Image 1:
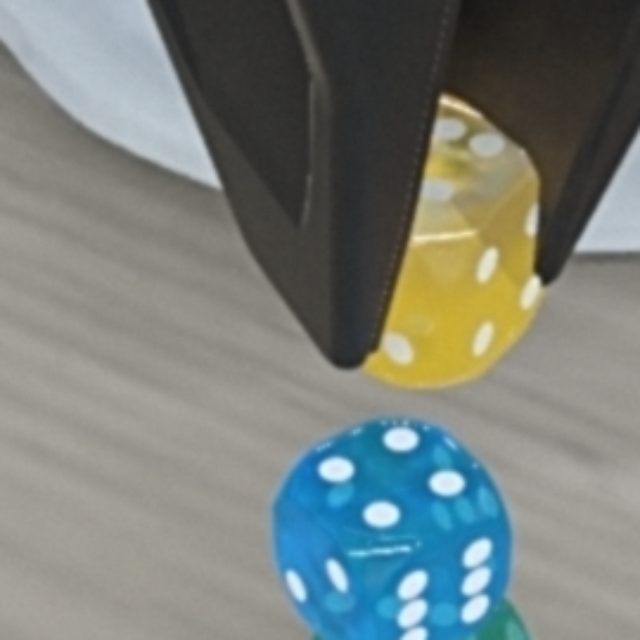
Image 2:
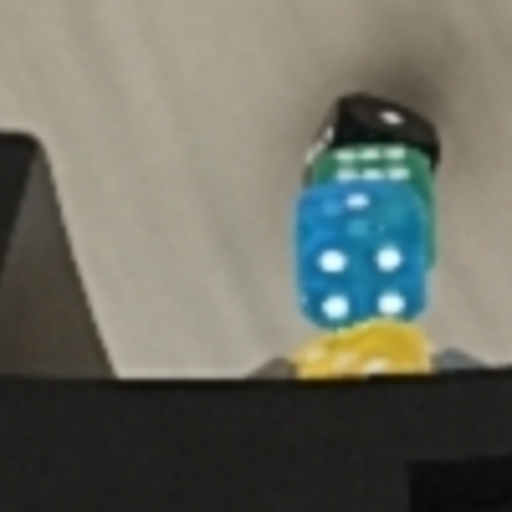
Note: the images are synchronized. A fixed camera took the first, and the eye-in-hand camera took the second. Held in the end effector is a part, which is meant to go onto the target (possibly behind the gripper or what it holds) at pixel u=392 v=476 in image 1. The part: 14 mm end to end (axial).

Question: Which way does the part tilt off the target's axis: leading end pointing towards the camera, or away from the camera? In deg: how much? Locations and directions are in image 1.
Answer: 0°
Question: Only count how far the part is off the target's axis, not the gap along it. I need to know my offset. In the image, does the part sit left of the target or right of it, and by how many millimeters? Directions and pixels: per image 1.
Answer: Right of it, 1.8 mm
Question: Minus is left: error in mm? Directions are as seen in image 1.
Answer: 1.8 mm
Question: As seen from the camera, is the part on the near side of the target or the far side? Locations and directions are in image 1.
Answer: near
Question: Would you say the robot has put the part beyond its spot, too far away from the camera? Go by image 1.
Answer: No
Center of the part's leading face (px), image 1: [418, 325]
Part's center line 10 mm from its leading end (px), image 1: [421, 203]
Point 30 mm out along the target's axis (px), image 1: [393, 127]
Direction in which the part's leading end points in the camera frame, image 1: [-0.03, 0.63, 0.78]
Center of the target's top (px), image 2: [362, 283]
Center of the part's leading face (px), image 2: [372, 375]
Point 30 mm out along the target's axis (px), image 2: [372, 432]
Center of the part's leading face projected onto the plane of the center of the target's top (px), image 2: [366, 302]
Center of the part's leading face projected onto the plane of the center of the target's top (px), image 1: [415, 493]
